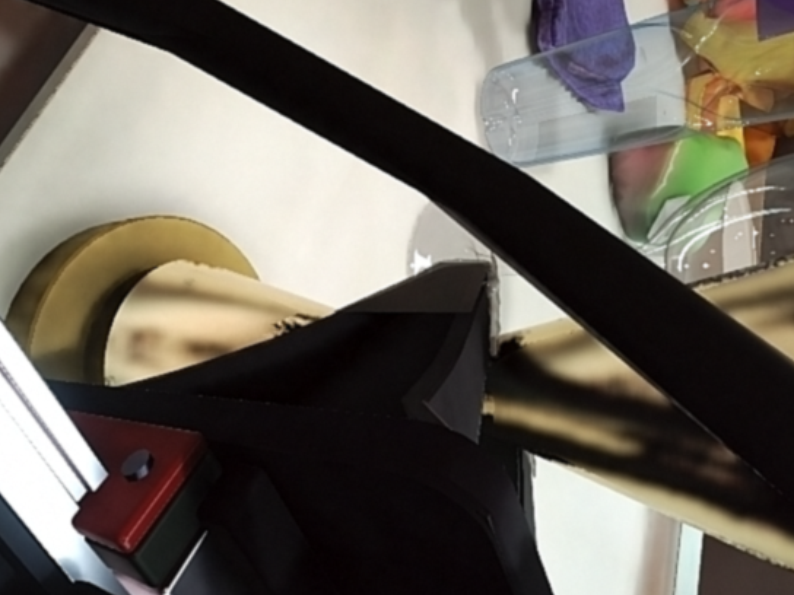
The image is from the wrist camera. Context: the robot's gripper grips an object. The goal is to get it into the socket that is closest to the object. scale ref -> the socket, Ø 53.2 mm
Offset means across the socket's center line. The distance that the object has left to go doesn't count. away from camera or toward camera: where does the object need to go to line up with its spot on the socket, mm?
away from camera, 5 mm
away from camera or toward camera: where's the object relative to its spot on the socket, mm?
toward camera, 5 mm
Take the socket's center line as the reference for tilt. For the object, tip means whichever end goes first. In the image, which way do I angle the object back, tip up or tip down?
Tip up
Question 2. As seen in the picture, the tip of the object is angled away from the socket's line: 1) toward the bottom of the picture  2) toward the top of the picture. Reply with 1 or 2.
1
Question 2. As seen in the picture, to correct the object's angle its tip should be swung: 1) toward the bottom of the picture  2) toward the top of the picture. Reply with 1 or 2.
2
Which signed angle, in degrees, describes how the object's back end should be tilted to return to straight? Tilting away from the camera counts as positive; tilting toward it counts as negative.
-5°
